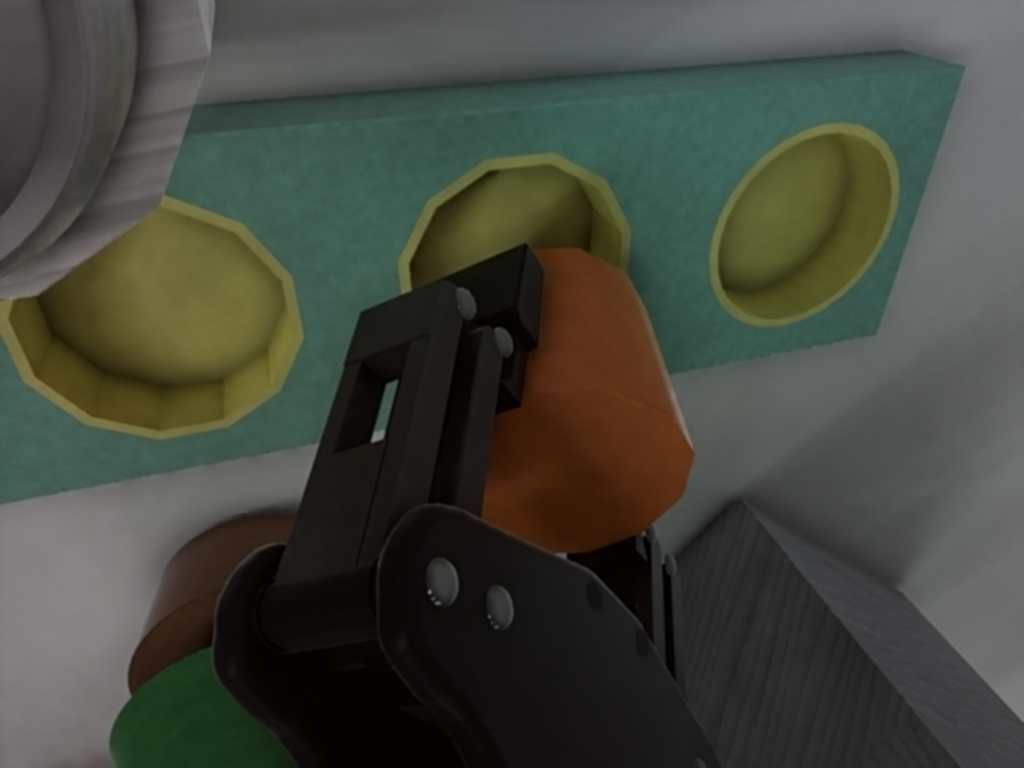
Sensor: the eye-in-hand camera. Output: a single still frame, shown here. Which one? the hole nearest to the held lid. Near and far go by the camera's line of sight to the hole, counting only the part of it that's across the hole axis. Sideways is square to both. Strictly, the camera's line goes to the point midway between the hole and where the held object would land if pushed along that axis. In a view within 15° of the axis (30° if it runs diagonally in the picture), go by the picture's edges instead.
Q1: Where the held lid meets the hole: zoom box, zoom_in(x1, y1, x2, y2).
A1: zoom_in(230, 110, 750, 630)
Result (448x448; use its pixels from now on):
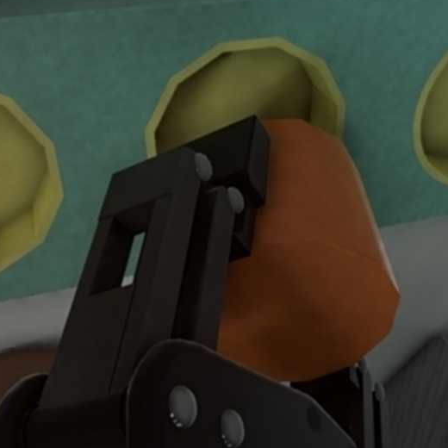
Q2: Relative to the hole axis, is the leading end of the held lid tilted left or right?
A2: right
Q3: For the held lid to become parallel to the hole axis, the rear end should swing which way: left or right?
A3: right
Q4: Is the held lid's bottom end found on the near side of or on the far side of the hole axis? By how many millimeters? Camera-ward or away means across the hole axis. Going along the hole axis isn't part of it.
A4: far side, 10.5 mm
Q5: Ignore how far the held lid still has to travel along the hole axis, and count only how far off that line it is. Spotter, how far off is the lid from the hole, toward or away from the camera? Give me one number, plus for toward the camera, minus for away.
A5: -10.5 mm
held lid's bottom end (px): [270, 193]
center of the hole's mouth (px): [249, 142]
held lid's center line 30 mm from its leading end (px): [284, 283]
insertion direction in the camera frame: [-0.30, -0.55, 0.78]
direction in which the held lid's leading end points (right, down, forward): [-0.07, -0.68, 0.73]
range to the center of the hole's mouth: 15.3 cm
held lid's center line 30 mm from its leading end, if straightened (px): [319, 265]
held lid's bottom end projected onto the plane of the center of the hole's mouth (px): [259, 178]
